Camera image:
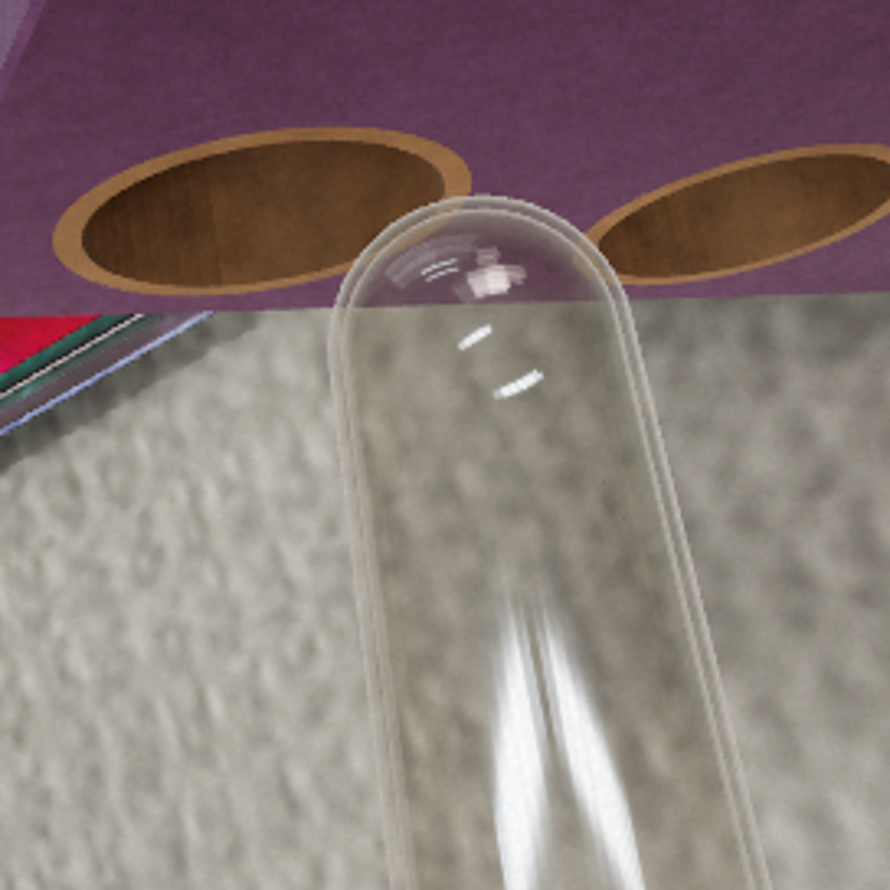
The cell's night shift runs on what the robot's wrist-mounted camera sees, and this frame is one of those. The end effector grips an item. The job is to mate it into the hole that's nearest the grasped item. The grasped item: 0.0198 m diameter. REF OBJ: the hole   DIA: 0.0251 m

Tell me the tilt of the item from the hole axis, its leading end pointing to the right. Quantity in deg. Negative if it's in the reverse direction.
2
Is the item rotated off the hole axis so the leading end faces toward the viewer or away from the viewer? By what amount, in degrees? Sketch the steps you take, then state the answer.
If it were straight, the item would be seen about 70° from end-on
It's seen about 58° from end-on
Its rear end leans 70 - 58 = 12° toward the viewer, so its leading end points away from the viewer
=> Away, 12 degrees
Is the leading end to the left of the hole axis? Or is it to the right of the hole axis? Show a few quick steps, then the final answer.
Leading end at (458, 220), hole at (266, 220)
Gap along the axis ≈ 2.7 mm
Pushed straight in, it lands at (450, 185)
Its miss has a component of 187.4 px to the right
Scale that way ≈ 14.52 px/mm
Offset = 187.4 / 14.52 = 12.9 mm
=> Right
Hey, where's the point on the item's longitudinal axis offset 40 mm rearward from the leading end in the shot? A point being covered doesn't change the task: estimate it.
(569, 840)
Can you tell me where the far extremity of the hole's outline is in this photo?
(287, 278)
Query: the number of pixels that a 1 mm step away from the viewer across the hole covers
5.4
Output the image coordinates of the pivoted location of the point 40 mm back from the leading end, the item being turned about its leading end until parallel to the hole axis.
(592, 845)
